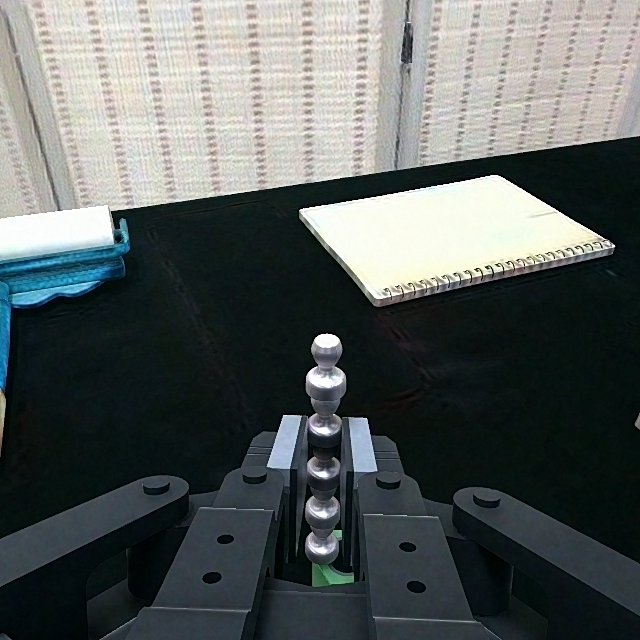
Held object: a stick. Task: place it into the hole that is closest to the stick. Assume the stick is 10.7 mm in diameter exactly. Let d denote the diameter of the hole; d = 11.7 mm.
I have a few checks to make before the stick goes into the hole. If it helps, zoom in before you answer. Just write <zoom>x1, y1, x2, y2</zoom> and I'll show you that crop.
<zoom>230, 470, 400, 640</zoom>
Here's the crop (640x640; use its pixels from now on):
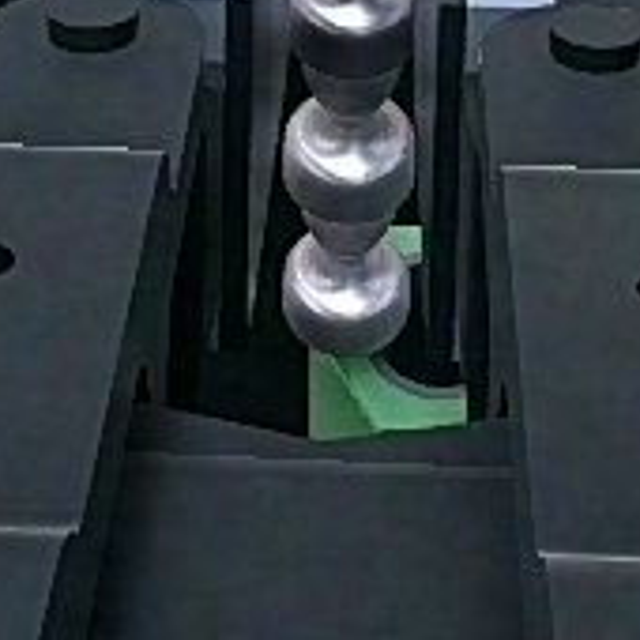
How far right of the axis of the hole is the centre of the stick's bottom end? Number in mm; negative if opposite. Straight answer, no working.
-8
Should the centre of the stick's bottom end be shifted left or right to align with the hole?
Right
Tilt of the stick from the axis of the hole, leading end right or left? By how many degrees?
0°
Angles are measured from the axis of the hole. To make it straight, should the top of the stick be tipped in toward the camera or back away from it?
It should be tipped 7 degrees in toward the camera.
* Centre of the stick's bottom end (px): (345, 305)
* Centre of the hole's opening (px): (438, 322)
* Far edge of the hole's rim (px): (440, 260)
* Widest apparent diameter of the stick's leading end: 126 px
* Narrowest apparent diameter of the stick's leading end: 106 px
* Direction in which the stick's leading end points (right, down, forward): [-0.02, 0.88, 0.48]
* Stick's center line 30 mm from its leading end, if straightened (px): (349, 85)
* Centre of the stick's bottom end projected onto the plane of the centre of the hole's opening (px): (345, 322)
